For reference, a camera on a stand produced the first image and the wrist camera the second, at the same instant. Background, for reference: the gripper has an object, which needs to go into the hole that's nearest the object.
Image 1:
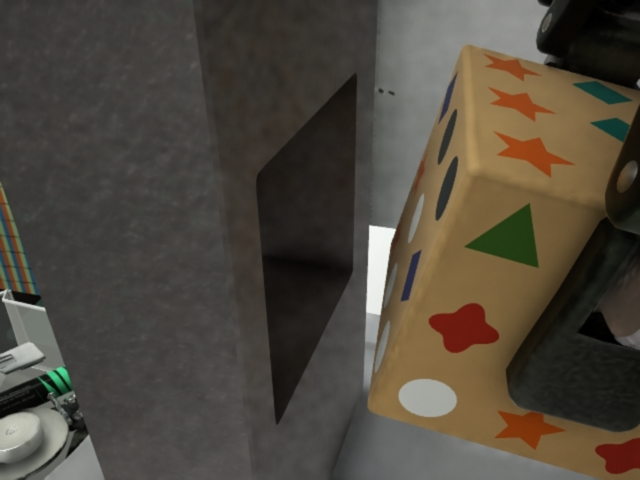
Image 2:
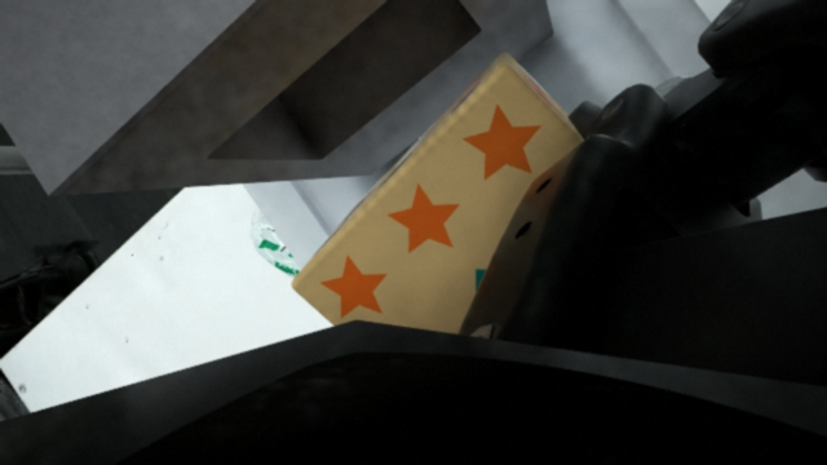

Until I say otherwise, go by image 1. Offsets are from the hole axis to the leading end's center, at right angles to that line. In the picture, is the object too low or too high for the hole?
It's too high in the picture.

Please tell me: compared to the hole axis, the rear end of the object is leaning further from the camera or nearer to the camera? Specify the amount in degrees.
Further, 14.4°

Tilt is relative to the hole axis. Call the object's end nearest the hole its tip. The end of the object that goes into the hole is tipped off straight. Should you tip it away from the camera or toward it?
away

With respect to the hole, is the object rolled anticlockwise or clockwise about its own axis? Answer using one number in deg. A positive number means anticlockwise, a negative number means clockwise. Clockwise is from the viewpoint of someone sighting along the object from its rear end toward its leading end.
+2.1

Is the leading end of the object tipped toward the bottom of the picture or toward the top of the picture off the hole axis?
Up

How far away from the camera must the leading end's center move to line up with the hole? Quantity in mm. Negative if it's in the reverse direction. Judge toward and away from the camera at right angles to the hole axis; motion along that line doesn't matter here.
+2.5

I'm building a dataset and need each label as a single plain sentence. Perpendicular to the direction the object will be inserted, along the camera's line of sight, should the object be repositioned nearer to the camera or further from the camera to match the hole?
It should be repositioned further from the camera.

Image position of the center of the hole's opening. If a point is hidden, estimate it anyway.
(319, 238)

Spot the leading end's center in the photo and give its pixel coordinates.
(415, 218)

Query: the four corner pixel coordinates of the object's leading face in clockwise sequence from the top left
(462, 40), (469, 166), (364, 413), (389, 244)

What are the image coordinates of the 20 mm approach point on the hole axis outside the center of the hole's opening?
(408, 253)

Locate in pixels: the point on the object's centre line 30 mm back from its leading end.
(556, 258)

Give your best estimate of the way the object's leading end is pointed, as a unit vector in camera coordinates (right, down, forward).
[-0.96, -0.27, 0.03]

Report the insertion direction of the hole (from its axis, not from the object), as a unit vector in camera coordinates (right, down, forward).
[-0.95, -0.16, 0.28]

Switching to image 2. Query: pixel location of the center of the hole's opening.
(362, 86)

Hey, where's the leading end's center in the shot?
(409, 152)

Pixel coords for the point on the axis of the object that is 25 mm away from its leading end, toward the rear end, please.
(489, 229)

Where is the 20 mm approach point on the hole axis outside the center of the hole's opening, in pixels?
(410, 155)

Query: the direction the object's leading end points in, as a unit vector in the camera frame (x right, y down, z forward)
[-0.72, -0.68, -0.12]

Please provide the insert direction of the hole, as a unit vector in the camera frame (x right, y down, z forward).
[-0.57, -0.82, 0.06]

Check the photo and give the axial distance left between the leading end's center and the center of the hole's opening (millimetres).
20.7 mm

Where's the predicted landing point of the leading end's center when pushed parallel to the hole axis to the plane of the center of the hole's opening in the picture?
(356, 76)

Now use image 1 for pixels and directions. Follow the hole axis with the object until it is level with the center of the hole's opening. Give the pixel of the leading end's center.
(321, 204)

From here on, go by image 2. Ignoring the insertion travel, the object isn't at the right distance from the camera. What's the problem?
It's too close to the camera.

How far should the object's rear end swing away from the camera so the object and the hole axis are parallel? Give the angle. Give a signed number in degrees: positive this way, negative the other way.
-11.3
